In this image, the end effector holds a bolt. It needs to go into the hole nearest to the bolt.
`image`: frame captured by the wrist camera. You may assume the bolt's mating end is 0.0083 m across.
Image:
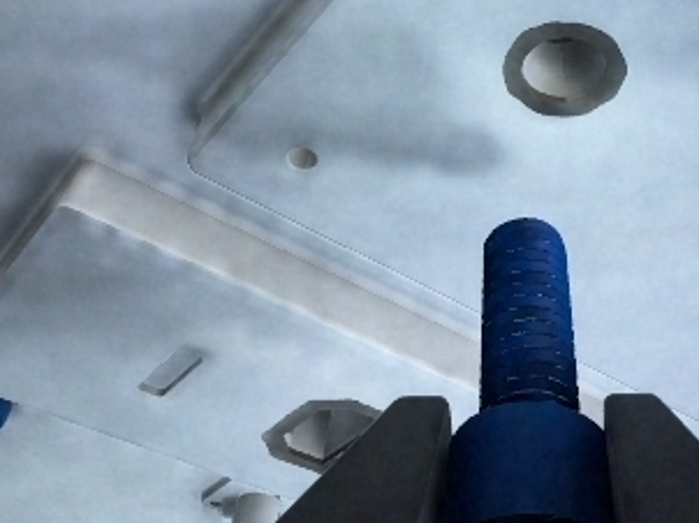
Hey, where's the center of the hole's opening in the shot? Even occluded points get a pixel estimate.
(564, 71)

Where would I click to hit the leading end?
(524, 249)

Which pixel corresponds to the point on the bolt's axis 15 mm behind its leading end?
(527, 387)

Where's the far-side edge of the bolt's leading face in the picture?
(527, 279)

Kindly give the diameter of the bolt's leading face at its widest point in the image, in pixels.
83

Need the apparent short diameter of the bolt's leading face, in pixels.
61

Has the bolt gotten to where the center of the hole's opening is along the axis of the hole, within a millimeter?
no

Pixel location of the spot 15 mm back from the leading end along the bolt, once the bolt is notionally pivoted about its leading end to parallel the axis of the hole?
(529, 401)

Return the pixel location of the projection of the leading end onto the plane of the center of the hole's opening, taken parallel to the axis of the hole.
(522, 160)

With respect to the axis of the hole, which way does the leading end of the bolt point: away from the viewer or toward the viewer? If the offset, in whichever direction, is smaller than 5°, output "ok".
away

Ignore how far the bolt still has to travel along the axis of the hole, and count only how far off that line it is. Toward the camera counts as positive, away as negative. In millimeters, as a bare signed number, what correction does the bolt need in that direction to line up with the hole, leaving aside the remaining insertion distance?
12.9
